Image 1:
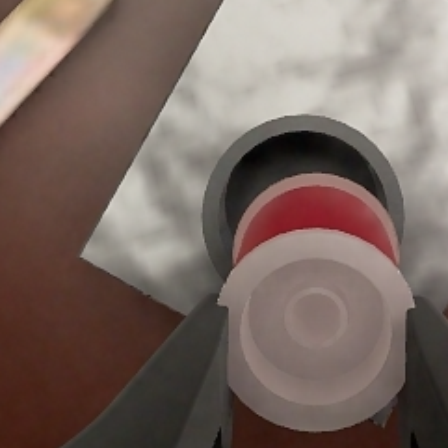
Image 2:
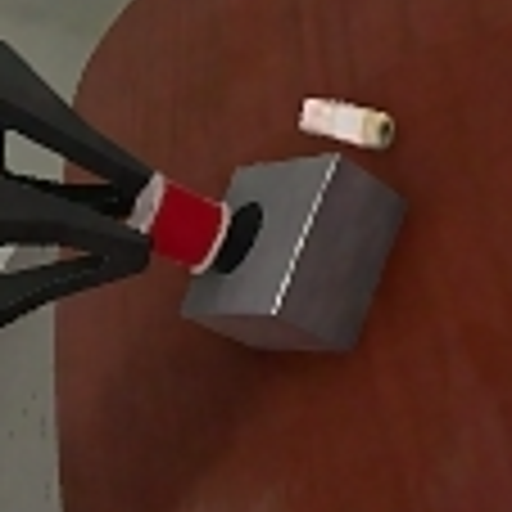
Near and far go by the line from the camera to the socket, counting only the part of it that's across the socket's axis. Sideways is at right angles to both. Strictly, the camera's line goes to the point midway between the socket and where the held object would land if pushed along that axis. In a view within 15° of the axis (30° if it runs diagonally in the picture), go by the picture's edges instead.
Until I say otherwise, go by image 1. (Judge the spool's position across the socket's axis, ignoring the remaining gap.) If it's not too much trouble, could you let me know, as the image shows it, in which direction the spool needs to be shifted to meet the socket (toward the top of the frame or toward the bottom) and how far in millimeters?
Toward the top of the frame, 3.9 mm

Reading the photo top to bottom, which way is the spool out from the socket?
Toward the bottom

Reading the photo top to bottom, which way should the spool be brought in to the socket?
Toward the top

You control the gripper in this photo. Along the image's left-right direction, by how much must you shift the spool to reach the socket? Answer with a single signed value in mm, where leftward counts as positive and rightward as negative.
+1.6 mm

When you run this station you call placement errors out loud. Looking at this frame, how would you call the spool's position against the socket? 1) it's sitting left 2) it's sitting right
2

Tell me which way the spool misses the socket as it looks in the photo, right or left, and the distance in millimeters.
Right, 1.6 millimeters

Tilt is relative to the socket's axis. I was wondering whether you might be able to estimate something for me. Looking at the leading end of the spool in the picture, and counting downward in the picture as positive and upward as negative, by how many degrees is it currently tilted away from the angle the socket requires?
-8.4°

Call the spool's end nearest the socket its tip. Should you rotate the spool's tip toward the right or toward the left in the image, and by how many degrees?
Toward the left, 2.0°
